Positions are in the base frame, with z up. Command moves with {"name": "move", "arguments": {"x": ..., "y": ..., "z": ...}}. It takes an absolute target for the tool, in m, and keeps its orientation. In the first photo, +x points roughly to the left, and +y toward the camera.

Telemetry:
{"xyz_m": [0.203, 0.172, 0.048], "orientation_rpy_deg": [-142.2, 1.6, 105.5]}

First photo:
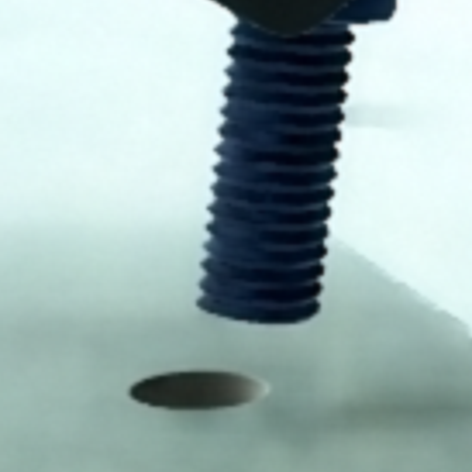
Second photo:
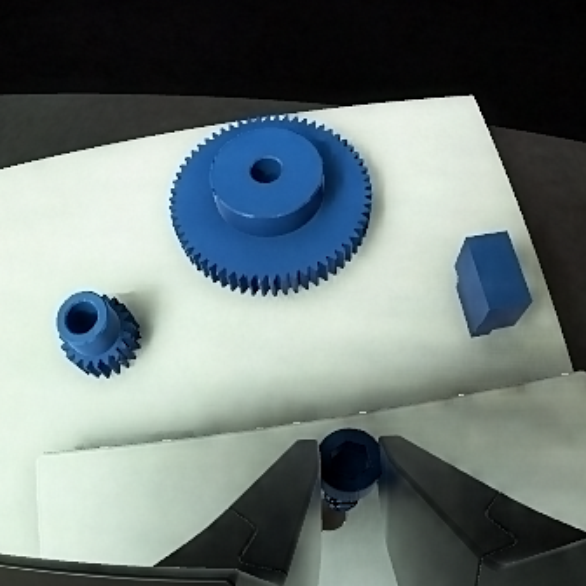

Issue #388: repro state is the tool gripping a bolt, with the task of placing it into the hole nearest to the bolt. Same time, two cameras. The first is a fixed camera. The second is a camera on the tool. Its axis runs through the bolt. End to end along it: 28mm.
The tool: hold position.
{"name": "move", "arguments": {"x": 0.203, "y": 0.172, "z": 0.048}}
